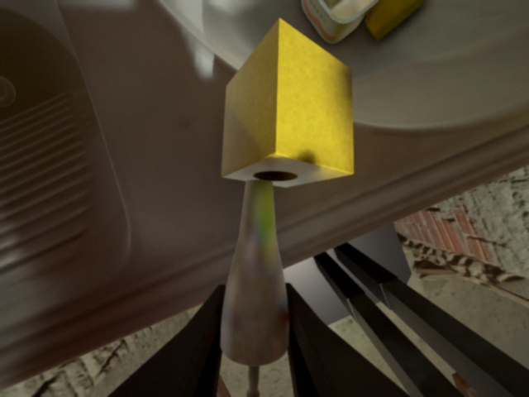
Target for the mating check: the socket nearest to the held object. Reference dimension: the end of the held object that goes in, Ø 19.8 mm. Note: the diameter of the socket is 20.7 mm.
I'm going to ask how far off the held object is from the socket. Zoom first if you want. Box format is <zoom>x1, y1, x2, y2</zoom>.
<zoom>150, 90, 420, 360</zoom>
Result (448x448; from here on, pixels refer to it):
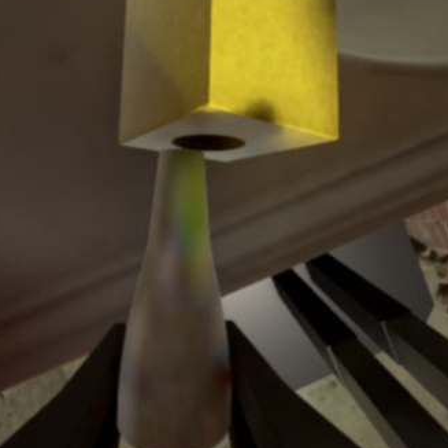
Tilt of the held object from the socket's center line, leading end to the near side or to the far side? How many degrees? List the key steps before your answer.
If it were straight, the held object would be seen about 78° from end-on
It's seen about 84° from end-on
Its back end leans 84 - 78 = 6° to the far side, so its leading end points to the near side
Final answer: Near side, 6°
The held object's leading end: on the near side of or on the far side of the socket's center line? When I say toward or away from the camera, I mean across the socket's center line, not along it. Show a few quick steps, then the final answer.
Leading end at (181, 151), socket at (208, 143)
Gap along the axis ≈ 3.3 mm
Pushed straight in, it lands at (182, 139)
Its miss has a component of 3.5 px to the near side
Scale that way ≈ 0.84 px/mm
Offset = 3.5 / 0.84 = 4.2 mm
Final answer: Near side
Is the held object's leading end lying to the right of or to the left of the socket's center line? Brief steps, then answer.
Leading end at (181, 151), socket at (208, 143)
Gap along the axis ≈ 3.3 mm
Pushed straight in, it lands at (182, 139)
Its miss has a component of 26.2 px left
Scale that way ≈ 3.64 px/mm
Offset = 26.2 / 3.64 = 7.2 mm
Final answer: Left
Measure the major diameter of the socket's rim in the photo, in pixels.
74 px
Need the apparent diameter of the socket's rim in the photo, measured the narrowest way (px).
17 px
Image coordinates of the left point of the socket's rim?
(171, 142)
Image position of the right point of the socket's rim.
(245, 144)
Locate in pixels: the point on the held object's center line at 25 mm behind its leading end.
(179, 245)
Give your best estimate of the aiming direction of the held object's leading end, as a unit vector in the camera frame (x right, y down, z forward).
[0.03, -1.00, 0.03]
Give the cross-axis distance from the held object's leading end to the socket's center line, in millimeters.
8.3 mm
